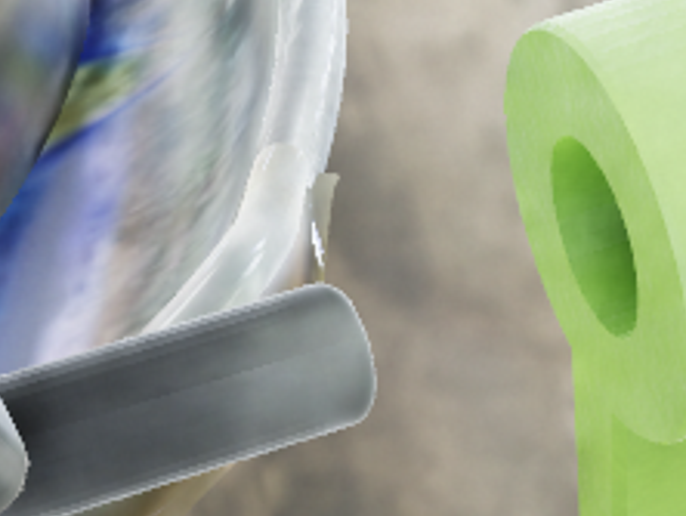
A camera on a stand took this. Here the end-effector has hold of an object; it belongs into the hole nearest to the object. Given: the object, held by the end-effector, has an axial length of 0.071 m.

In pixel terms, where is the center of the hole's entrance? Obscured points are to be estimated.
(593, 237)
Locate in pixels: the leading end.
(357, 347)
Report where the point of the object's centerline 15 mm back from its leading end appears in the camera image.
(158, 408)
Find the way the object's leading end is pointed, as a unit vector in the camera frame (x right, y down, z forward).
[0.93, -0.29, 0.23]
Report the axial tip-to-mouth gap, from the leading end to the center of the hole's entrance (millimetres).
18.6
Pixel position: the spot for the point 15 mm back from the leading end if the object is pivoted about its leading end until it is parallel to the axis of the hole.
(159, 413)
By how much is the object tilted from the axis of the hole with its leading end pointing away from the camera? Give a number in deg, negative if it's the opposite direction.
2
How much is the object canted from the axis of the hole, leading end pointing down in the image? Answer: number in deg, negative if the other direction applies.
2
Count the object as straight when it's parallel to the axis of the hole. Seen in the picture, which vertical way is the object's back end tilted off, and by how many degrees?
Up, 2°
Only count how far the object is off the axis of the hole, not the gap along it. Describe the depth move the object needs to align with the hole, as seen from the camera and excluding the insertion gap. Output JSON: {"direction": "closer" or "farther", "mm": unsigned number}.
{"direction": "closer", "mm": 1.9}
